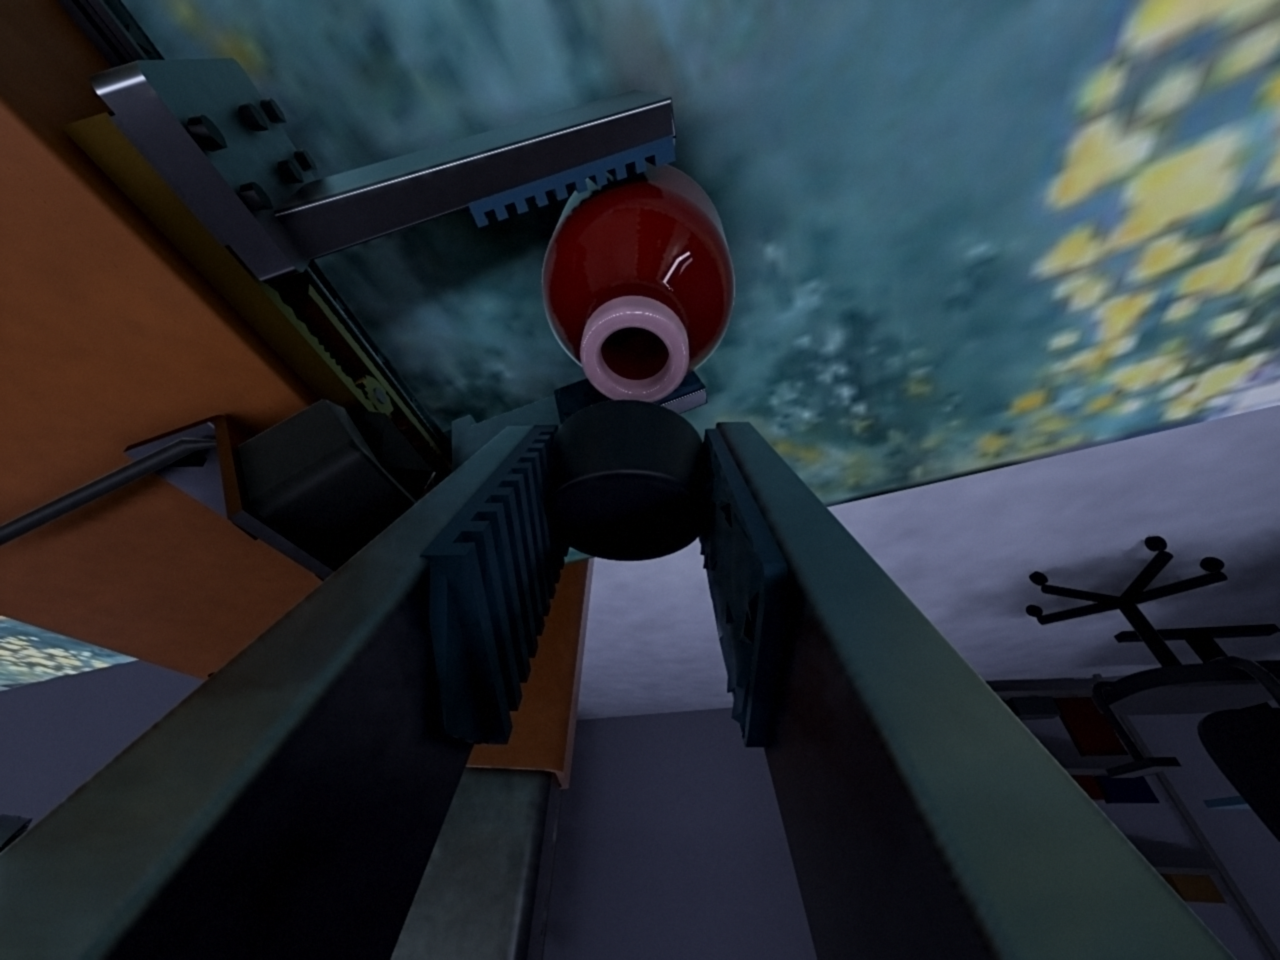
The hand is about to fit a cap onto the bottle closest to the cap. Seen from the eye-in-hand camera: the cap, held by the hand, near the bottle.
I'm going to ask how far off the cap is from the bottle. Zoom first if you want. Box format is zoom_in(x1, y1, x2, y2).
zoom_in(450, 230, 780, 560)
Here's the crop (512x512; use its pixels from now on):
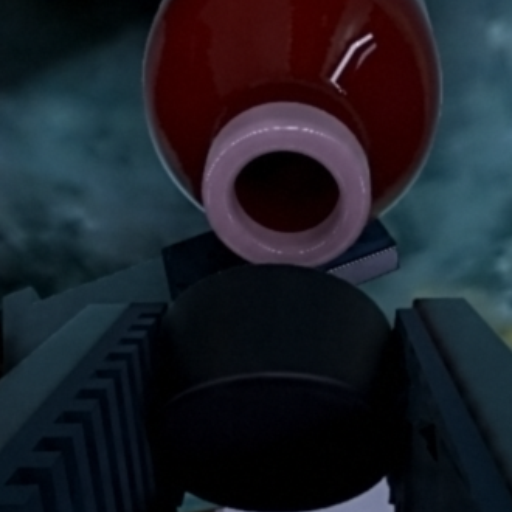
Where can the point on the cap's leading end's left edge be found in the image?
(159, 345)
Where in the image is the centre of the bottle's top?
(285, 206)
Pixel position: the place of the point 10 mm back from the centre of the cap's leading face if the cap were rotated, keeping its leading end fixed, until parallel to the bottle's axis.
(272, 422)
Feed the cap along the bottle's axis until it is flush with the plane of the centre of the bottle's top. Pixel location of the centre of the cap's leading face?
(284, 233)
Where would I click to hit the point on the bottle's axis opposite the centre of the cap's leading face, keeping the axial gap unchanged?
(277, 324)
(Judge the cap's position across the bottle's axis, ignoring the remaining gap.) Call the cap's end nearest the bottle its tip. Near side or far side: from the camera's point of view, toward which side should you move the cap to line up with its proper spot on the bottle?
Near side
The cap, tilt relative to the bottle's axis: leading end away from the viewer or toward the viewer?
Toward
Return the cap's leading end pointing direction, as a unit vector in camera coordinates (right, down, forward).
[0.01, -0.78, 0.63]
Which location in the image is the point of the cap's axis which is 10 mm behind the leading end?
(273, 424)
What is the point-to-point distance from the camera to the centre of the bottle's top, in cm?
8.8 cm
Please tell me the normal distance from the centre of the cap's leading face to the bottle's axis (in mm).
4.1 mm
